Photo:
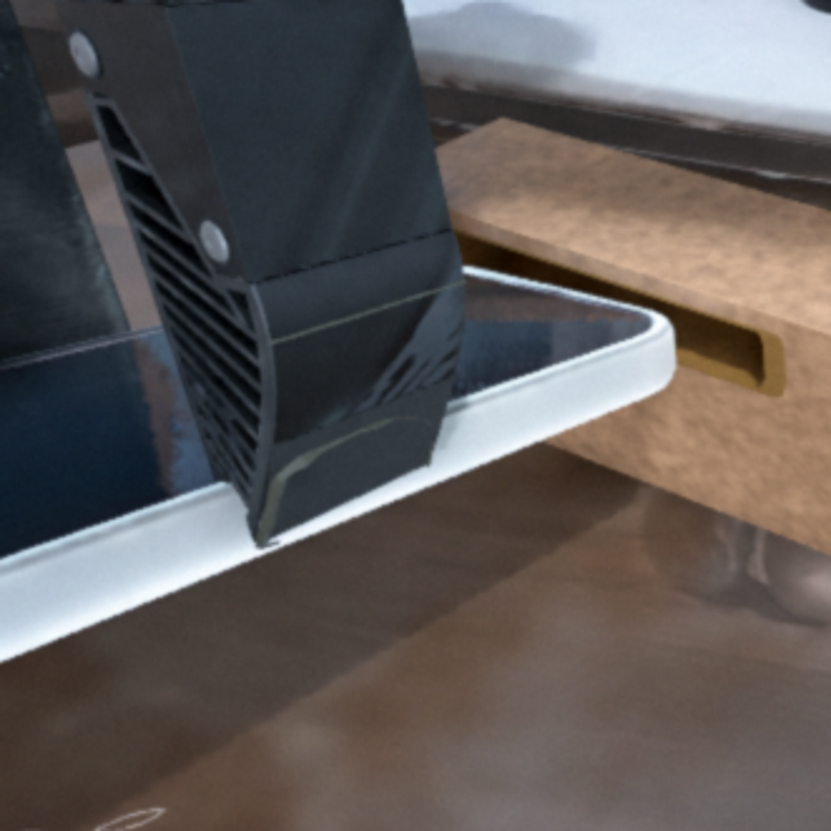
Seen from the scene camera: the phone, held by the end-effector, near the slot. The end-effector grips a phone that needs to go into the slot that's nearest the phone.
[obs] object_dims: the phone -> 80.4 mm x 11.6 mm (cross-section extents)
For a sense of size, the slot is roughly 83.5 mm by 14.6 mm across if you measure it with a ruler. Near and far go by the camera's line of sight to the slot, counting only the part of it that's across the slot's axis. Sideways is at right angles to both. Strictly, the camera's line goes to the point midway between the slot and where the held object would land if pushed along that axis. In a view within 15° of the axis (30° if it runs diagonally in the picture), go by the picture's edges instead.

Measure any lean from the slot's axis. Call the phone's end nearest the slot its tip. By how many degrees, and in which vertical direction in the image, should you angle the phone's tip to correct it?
14° up

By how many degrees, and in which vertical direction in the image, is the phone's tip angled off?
14° down

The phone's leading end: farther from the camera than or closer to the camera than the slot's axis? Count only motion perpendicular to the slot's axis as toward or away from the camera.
Farther

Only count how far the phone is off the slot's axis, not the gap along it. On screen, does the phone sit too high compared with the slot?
Yes

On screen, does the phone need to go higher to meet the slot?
No

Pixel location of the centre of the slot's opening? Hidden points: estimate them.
[598, 306]

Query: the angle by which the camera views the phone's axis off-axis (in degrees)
54°

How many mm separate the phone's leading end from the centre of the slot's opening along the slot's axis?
6.1 mm

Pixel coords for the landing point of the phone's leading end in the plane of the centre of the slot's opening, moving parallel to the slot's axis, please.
[586, 297]

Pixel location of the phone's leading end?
[566, 311]

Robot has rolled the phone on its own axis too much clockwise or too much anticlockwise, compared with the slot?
anticlockwise

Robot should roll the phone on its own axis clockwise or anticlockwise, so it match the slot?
clockwise
